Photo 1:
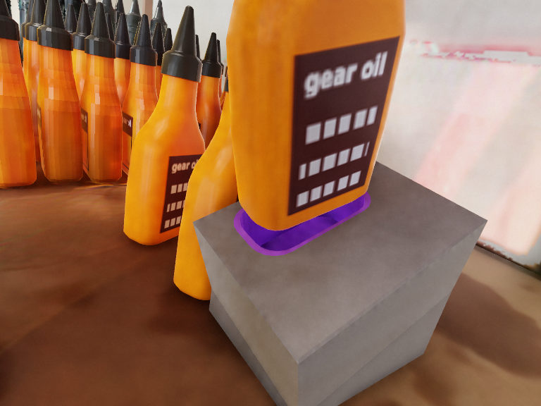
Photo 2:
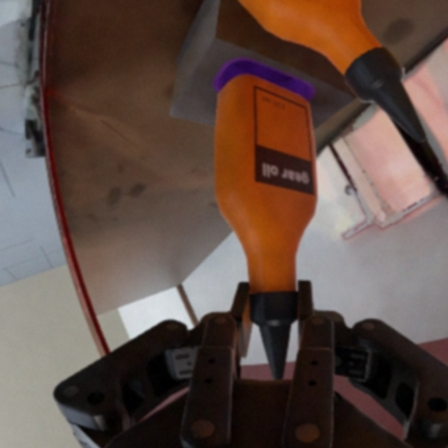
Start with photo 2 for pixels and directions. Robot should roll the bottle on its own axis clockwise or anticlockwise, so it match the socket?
anticlockwise
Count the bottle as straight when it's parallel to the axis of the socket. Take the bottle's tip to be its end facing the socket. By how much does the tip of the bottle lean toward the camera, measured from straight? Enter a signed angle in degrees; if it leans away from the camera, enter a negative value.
3°
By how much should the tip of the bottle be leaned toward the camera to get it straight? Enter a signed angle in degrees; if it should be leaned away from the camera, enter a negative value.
-3°
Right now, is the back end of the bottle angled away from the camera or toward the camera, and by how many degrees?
Away from the camera, 3 degrees
